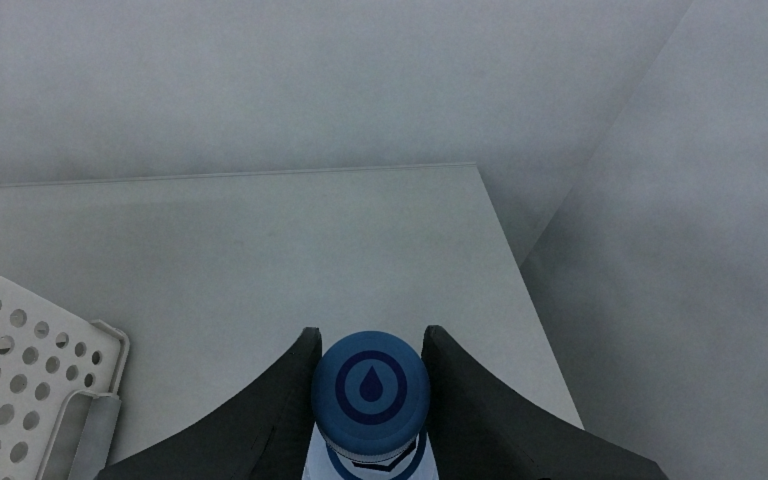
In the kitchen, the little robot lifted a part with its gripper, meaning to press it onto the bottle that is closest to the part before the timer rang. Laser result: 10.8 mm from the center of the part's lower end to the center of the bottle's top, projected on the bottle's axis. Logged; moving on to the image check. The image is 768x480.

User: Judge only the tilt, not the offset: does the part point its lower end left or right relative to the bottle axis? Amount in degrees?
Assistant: 0.1° right

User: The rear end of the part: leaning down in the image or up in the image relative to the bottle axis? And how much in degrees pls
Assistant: 0.6° up

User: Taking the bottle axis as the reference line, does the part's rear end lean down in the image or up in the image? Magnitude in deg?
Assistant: 0.6° up

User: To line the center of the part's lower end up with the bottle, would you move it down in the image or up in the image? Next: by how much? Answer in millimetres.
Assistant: 4.0 mm down

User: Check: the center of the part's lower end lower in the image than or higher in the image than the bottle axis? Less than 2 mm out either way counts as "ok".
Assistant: higher

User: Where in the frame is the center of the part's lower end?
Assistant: [370, 399]

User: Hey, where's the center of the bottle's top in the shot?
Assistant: [377, 422]

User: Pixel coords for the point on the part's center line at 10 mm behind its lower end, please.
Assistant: [371, 389]

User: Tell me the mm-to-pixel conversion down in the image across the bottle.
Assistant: 3.7

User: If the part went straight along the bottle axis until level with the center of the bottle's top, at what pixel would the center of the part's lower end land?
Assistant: [369, 408]
